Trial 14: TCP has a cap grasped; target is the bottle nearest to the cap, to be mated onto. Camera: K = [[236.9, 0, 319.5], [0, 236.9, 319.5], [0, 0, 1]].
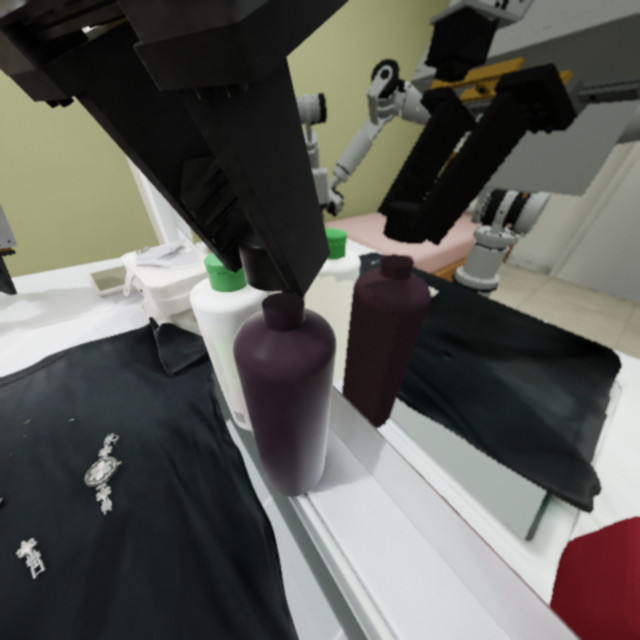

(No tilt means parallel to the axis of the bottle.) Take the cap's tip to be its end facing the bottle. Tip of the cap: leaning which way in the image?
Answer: Right

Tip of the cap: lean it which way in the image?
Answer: Left

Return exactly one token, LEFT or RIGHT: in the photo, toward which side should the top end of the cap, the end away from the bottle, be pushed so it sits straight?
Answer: RIGHT

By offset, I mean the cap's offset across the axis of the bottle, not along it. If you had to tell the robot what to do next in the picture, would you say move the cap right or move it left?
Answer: I'd say move it right.

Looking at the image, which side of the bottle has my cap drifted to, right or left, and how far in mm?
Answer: Left, 2.2 mm

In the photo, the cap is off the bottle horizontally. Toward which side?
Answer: The left side

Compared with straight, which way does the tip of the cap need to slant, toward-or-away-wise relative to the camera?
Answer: Toward the camera

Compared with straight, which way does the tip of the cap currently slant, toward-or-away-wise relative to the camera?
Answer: Away from the camera
